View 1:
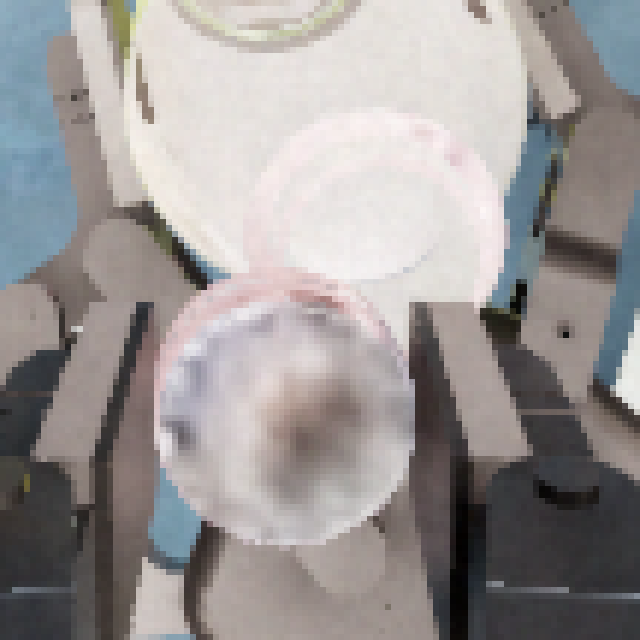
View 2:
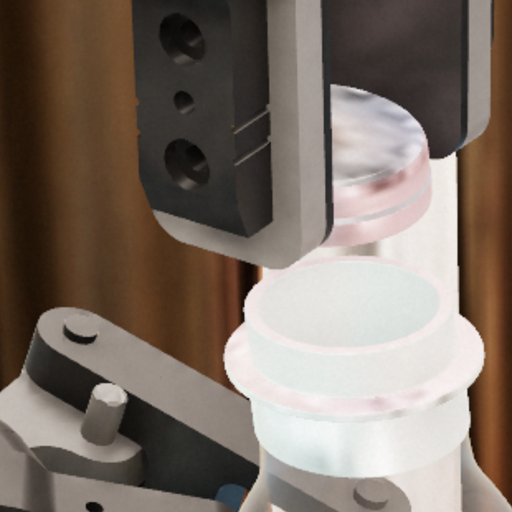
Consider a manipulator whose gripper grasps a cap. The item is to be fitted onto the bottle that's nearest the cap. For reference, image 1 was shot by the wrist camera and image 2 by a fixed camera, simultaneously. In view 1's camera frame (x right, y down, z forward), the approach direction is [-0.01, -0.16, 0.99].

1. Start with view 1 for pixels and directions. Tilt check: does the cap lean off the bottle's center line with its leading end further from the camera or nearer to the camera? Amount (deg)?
5° further
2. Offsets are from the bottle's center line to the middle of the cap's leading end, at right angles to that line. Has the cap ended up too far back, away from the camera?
Yes
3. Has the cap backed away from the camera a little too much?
Yes
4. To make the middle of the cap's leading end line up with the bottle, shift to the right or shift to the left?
right
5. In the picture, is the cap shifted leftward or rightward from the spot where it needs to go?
It's shifted leftward.
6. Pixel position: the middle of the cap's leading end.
[281, 391]
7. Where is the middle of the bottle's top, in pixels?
[382, 260]
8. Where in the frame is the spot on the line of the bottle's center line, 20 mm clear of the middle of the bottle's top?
[399, 334]
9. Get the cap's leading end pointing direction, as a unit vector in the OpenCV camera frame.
[0.01, -0.08, 1.00]
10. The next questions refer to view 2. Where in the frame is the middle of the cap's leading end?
[315, 190]
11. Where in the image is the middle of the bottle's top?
[348, 302]
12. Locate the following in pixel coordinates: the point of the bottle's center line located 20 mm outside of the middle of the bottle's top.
[343, 151]
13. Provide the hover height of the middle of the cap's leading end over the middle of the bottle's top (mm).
6
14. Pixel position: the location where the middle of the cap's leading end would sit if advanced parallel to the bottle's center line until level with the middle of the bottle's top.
[316, 237]
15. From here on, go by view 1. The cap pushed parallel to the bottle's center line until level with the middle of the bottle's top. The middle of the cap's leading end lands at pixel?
[280, 366]
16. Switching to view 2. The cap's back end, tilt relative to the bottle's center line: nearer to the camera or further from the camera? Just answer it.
nearer
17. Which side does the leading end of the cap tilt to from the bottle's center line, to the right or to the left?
left
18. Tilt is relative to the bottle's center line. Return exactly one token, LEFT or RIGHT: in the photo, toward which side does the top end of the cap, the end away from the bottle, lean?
RIGHT
